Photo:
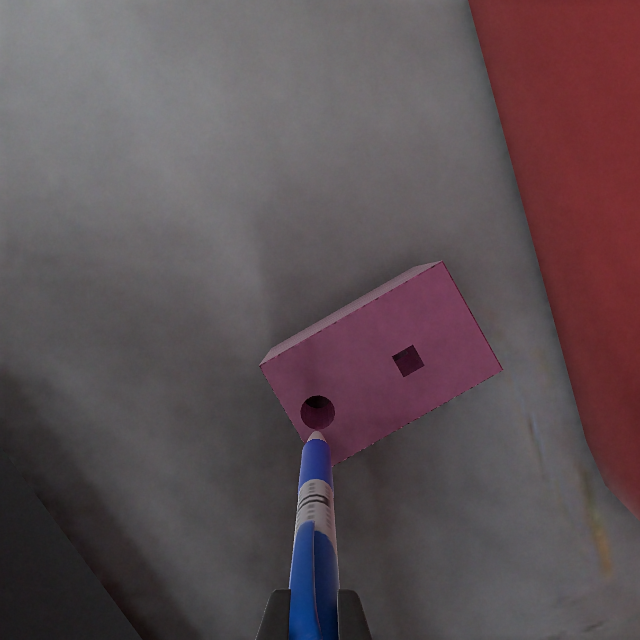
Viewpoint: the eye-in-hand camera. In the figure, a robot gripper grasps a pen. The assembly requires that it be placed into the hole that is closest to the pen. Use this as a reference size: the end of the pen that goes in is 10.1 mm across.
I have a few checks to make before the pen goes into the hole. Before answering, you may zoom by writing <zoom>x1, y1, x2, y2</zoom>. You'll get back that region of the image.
<zoom>250, 360, 380, 490</zoom>
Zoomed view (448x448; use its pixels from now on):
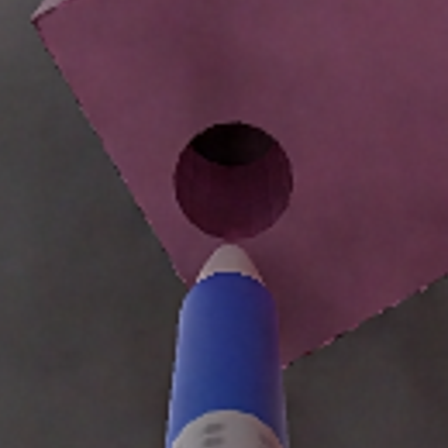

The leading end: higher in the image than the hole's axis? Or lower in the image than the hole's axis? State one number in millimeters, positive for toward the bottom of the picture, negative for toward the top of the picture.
8.7

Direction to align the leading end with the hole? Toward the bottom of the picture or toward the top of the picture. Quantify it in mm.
8.7 mm up

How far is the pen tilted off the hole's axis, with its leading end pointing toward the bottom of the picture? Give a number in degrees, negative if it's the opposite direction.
0

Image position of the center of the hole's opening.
[233, 181]

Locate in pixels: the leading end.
[229, 262]

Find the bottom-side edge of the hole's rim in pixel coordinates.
[233, 240]

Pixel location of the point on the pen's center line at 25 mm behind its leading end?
[228, 330]

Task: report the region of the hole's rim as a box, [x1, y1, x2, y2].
[173, 121, 293, 240]

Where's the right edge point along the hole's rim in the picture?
[293, 181]

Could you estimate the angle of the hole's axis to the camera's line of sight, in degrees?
13

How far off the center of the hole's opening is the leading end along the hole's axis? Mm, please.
Unclear from nearly end-on: roughly 0 to 14 mm. A look from the side would help.

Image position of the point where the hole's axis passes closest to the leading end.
[233, 187]

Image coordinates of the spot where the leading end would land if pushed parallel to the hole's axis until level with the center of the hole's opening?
[229, 255]
